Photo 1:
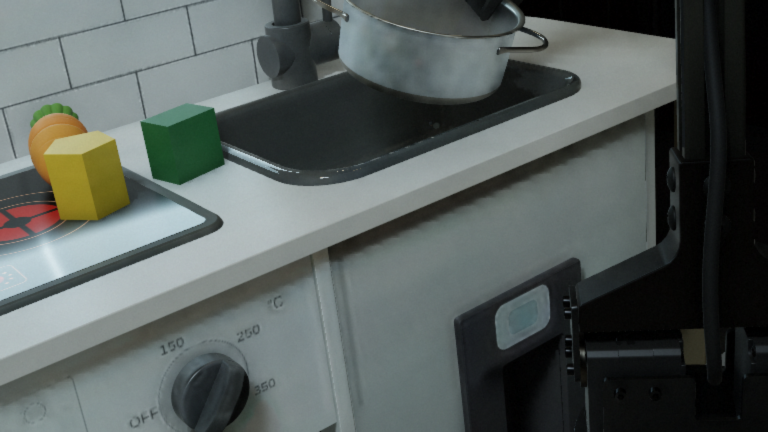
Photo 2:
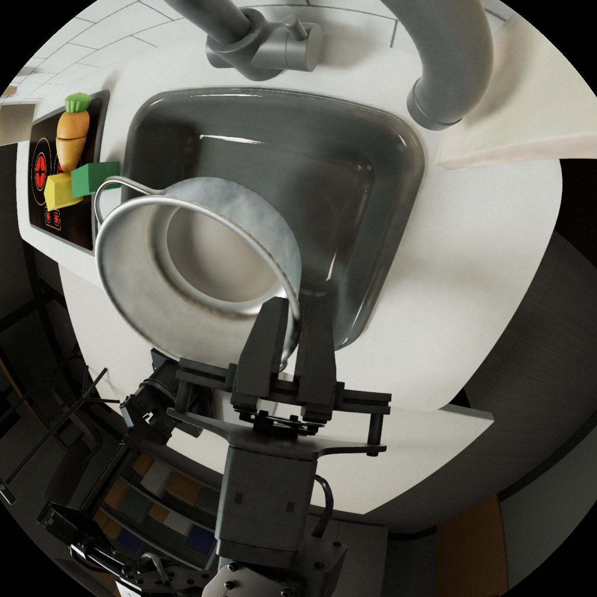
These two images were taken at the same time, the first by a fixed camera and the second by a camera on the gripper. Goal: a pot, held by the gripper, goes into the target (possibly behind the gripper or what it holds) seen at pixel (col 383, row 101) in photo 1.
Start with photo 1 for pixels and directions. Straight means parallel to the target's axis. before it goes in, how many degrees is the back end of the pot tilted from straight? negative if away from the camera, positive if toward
+7°
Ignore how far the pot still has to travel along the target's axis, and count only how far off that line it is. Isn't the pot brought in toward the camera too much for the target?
Yes
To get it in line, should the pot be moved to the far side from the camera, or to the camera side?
To the far side from the camera, 13 mm.
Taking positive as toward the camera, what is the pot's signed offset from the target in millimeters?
+13 mm
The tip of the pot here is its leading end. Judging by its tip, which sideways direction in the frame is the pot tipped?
Left
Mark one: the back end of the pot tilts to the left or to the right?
right
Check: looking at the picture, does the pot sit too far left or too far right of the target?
Too far right
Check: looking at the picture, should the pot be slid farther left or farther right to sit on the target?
Farther left
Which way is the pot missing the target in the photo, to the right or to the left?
It's missing it to the right.
